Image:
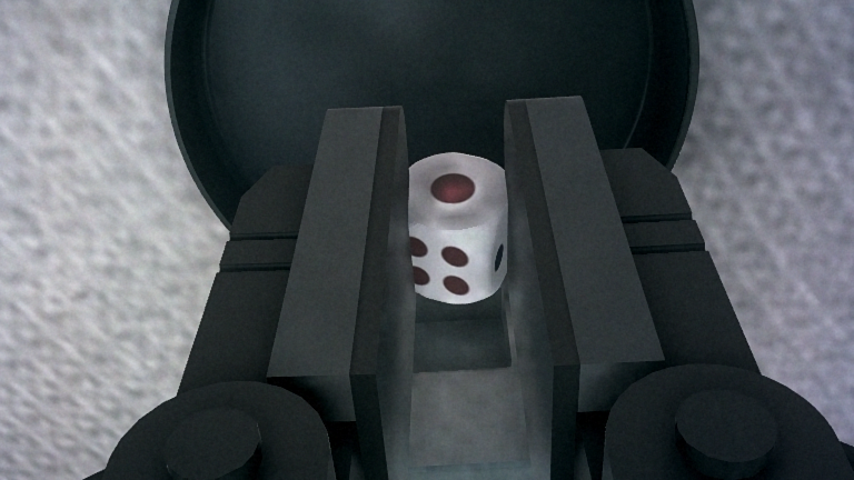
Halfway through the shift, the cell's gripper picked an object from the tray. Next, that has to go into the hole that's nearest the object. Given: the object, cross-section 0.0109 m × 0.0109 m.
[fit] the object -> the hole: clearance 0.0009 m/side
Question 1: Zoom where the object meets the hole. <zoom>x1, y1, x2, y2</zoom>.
<zoom>220, 70, 630, 480</zoom>
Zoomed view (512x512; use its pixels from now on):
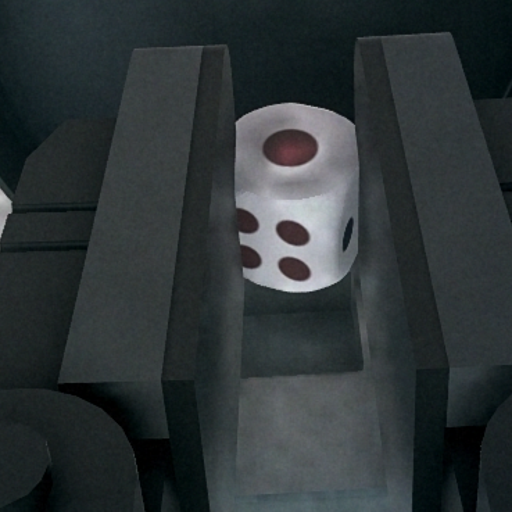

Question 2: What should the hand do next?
Turn the object 23° counterclockwise, as seen from its tail end. Move the object 6.9 mm away from the camera. Then push it straight in.

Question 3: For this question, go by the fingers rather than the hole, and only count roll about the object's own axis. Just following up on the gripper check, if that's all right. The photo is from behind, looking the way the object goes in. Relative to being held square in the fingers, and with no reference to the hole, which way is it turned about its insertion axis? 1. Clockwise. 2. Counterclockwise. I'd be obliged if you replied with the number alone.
1

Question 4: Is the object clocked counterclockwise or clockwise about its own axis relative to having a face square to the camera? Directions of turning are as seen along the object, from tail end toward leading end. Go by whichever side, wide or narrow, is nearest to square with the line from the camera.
Clockwise

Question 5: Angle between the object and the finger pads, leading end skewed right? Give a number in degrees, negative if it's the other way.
0

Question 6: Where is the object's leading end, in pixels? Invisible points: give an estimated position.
(294, 243)

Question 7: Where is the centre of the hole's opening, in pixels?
(294, 322)

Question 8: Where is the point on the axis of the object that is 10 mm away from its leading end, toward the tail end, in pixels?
(290, 156)

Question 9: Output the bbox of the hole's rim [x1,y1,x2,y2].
[230, 270, 364, 379]

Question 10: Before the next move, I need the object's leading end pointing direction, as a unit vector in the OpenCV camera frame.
[0.05, 0.69, 0.72]

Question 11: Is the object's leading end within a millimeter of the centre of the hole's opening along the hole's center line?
No

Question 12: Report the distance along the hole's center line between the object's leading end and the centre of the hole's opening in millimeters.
19.7 mm

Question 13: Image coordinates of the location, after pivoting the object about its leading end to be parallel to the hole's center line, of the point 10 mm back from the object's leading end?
(291, 158)

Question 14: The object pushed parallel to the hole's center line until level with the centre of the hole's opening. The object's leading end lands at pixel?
(300, 379)

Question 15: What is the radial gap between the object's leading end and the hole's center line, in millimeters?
6.9
